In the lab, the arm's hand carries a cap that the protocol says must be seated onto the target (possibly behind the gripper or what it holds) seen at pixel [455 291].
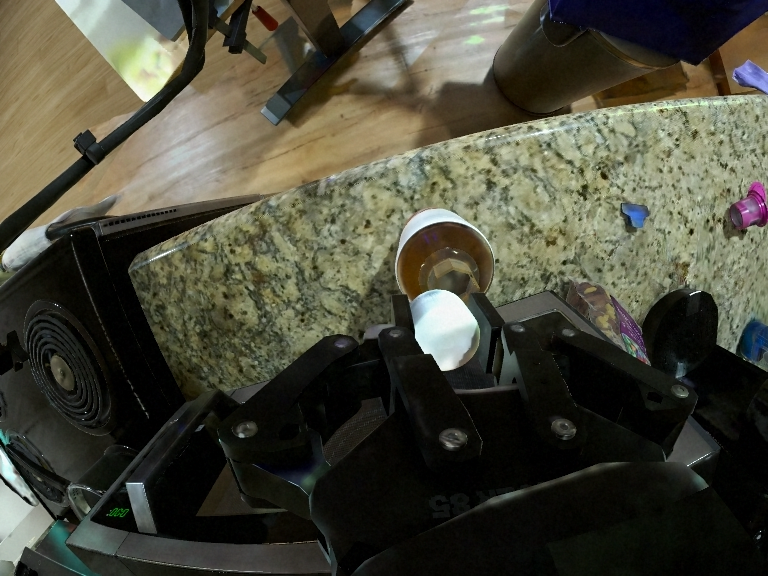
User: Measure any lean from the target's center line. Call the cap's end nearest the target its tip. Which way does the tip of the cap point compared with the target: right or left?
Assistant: Left

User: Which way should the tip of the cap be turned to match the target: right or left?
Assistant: Right

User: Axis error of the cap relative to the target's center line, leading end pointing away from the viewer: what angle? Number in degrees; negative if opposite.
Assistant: -3

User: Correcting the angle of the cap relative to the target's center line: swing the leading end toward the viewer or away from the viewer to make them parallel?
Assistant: away

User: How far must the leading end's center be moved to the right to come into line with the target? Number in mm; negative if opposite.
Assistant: 13

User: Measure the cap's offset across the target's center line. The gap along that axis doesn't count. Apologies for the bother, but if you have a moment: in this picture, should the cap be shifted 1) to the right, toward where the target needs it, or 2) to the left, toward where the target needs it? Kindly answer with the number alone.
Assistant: 1

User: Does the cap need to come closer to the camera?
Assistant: Yes.

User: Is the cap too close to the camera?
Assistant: No.

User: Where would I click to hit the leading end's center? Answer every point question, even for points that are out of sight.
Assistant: [436, 320]

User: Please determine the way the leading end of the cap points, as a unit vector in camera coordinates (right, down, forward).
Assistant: [-0.02, -0.31, 0.95]

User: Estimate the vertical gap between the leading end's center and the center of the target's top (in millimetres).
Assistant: 14 mm

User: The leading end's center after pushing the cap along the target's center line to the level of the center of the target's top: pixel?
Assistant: [434, 309]
